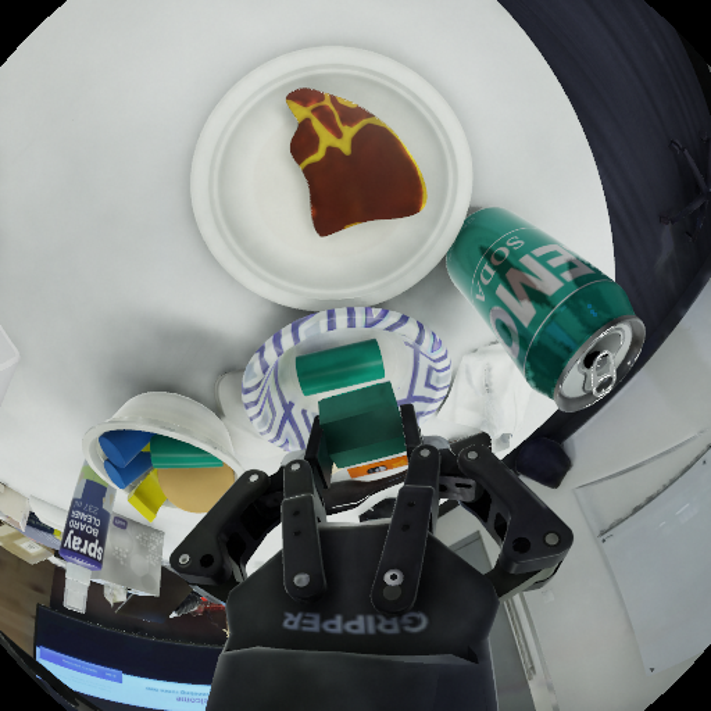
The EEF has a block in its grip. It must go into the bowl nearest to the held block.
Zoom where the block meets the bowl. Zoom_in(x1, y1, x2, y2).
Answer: zoom_in(170, 170, 540, 540)
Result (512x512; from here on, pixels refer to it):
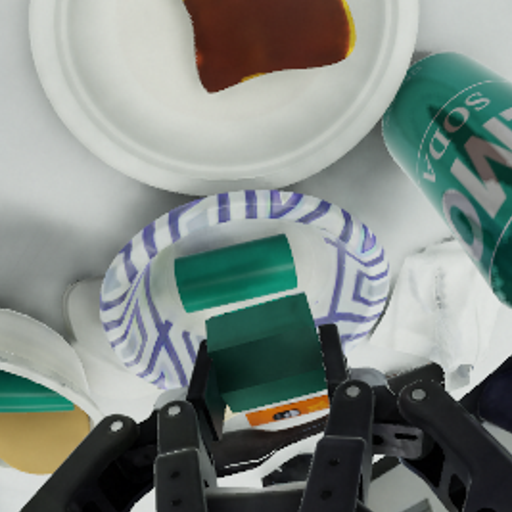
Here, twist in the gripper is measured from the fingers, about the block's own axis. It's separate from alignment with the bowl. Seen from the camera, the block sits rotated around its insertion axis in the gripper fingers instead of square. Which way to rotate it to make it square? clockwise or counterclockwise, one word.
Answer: clockwise
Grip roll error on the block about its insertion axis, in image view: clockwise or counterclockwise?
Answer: counterclockwise
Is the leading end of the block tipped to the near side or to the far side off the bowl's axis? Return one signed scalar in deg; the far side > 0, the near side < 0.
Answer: 0.6
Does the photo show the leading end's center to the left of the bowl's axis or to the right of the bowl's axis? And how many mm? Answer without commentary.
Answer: Right, 5.5 mm
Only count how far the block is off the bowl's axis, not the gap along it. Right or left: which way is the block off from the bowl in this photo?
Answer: It's off to the right.
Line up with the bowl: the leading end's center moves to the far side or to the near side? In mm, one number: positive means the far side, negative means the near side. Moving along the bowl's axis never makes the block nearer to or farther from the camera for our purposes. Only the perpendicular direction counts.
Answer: 28.5
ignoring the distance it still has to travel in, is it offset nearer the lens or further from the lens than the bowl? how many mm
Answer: nearer the lens, 28.5 mm
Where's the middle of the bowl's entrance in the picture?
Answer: (251, 321)
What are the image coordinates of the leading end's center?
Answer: (262, 315)
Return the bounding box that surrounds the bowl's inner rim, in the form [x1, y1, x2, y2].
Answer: [124, 219, 371, 388]
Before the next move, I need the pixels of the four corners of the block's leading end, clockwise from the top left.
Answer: (211, 314), (303, 288), (310, 316), (224, 340)
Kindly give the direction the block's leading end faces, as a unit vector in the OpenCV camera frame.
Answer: [-0.14, -0.64, 0.75]
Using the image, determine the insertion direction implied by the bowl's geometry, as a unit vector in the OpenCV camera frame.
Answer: [-0.15, -0.65, 0.75]
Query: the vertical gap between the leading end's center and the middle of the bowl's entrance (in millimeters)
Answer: 22.3 mm
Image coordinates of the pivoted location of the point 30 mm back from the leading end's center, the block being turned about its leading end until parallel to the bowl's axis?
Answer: (275, 373)
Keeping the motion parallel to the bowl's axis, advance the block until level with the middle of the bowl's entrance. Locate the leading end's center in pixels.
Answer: (254, 280)
